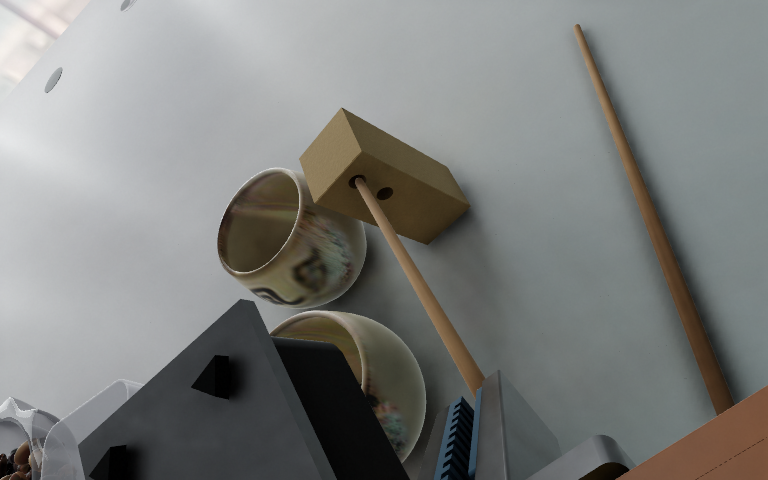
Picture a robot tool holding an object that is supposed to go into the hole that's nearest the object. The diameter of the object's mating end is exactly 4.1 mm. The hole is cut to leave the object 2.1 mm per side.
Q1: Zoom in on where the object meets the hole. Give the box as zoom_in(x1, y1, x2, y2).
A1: zoom_in(300, 130, 400, 230)
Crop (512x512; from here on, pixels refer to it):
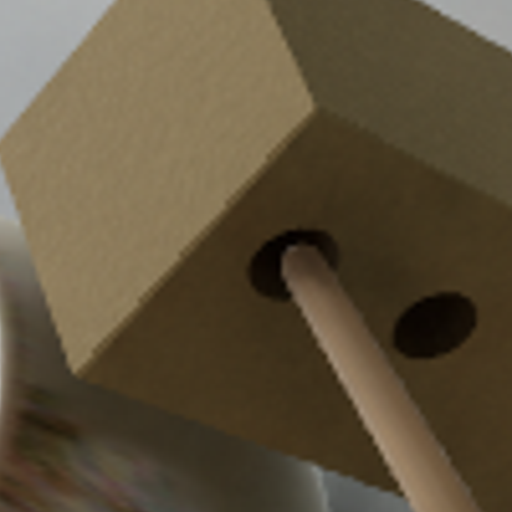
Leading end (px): [296, 254]
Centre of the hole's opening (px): [294, 264]
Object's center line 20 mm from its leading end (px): [379, 396]
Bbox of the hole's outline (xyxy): [247, 228, 340, 300]
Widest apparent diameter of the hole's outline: 95 px
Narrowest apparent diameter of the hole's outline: 66 px
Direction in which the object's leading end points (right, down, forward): [-0.37, -0.65, 0.67]
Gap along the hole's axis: 0.0021 m
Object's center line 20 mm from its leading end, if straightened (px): [368, 421]
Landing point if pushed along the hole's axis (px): [288, 237]

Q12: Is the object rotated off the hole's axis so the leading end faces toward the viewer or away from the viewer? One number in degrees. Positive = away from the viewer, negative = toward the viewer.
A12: 6.2

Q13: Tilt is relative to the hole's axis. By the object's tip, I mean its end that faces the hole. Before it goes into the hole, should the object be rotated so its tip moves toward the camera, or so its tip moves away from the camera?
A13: It should be rotated so its tip moves toward the camera.

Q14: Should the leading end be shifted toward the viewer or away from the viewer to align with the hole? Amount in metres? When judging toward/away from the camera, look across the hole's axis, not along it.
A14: 0.0033 m away

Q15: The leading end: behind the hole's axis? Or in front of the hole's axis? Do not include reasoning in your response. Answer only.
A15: In front

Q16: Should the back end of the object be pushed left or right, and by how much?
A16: Left, 4.6°

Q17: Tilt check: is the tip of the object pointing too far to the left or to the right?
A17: left
